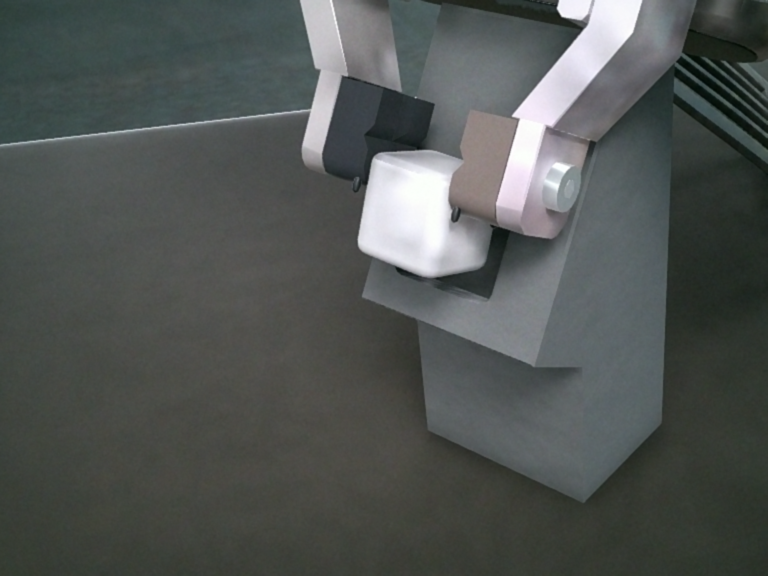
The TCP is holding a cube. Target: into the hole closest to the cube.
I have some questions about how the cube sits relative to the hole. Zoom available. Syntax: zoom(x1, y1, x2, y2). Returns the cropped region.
zoom(300, 60, 660, 420)
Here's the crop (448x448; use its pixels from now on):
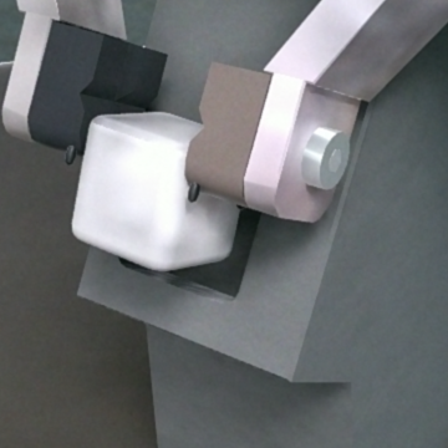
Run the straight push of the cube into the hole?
Not yet. Tilt the cube's rear end 10 degrees toward the top of the picture, pivoting on its leading end. Shift the cube 4.1 mm toward the bottom of the picture and 2.5 mm to the far side. Then push it straight in.
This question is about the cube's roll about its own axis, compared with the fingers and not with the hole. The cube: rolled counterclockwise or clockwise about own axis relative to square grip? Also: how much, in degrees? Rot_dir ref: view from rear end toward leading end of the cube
Clockwise, 1 degree
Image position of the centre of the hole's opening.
(193, 210)
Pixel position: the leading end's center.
(199, 184)
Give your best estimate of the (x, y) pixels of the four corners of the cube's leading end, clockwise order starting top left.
(164, 109), (260, 141), (234, 261), (142, 225)
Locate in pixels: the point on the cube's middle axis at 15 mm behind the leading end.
(136, 192)
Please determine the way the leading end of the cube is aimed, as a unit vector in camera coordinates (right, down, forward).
[0.64, -0.12, 0.76]
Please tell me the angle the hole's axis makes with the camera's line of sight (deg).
34 degrees
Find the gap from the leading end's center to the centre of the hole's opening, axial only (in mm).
3.2 mm
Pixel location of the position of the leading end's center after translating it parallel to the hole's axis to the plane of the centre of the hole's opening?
(210, 186)
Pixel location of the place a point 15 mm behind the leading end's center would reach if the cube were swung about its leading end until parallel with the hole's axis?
(140, 173)
